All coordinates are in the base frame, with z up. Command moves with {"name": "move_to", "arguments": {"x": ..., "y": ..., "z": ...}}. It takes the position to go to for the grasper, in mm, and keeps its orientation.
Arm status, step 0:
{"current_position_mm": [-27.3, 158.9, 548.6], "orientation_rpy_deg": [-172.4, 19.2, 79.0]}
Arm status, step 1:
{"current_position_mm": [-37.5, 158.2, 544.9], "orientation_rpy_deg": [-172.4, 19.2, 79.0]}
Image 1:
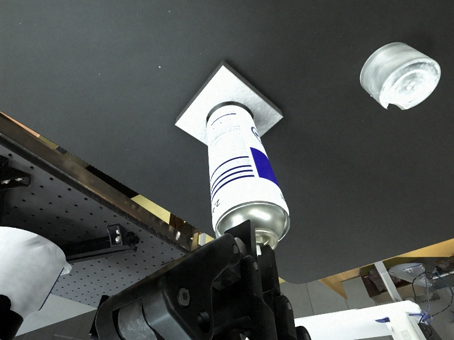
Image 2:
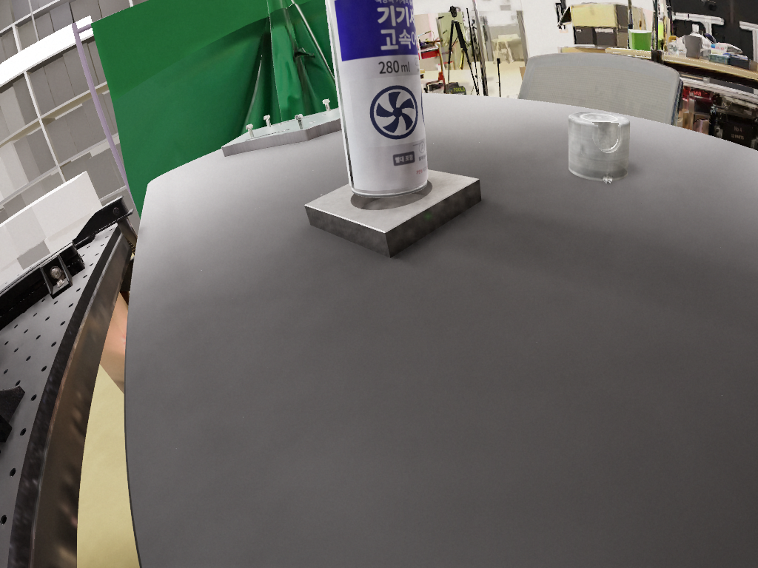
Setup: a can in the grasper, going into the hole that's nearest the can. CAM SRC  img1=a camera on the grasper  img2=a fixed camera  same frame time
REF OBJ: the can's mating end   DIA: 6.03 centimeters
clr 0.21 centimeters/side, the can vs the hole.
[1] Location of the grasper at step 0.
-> [-27.3, 158.9, 548.6]
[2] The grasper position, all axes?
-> [-37.5, 158.2, 544.9]
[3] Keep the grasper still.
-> {"name": "move_to", "arguments": {"x": -37.5, "y": 158.2, "z": 544.9}}
